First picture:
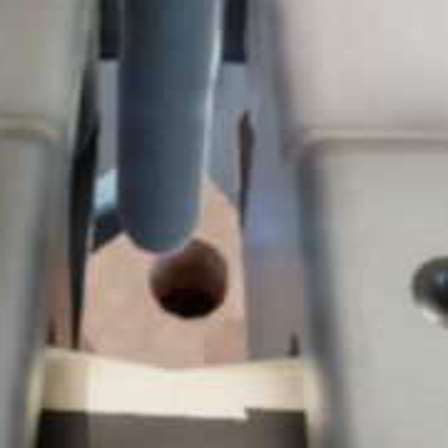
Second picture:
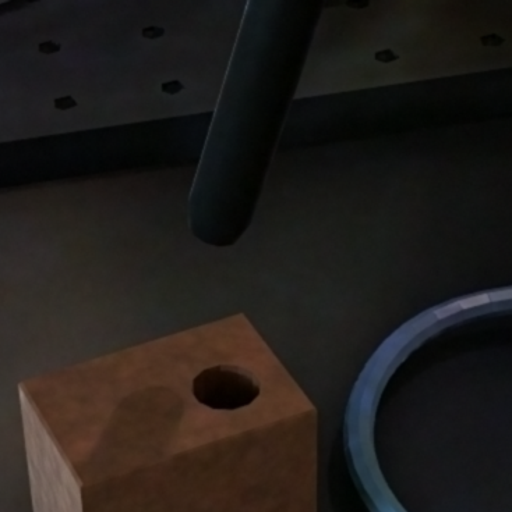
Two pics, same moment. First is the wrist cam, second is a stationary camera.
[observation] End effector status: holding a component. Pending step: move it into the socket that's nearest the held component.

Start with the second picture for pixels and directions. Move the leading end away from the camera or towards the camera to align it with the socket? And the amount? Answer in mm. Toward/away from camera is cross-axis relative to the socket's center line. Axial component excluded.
5 mm towards
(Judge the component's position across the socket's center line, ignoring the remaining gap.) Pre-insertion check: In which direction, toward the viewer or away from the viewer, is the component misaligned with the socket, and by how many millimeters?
Away from the viewer, 5 mm
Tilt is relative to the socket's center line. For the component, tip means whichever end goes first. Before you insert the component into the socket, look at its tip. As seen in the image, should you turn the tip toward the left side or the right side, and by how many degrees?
The right side, 15 degrees
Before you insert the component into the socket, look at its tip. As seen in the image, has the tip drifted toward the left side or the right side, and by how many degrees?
The left side, 15 degrees
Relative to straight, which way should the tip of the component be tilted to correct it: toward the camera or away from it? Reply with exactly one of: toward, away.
toward
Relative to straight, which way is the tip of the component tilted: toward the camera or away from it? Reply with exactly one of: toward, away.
away
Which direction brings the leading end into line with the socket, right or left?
right
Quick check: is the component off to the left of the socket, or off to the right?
It's off to the left.
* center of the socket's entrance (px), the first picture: (189, 277)
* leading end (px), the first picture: (158, 223)
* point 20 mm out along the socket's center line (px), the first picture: (191, 234)
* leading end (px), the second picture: (214, 227)
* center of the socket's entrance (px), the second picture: (226, 387)
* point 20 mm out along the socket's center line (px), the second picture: (223, 294)
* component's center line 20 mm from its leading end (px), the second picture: (244, 133)
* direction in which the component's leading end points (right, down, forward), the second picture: [-0.17, 0.69, 0.70]
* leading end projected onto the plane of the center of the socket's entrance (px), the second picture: (219, 369)
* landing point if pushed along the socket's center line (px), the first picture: (159, 291)
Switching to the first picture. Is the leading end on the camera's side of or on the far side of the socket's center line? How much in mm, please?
2 mm to the camera's side
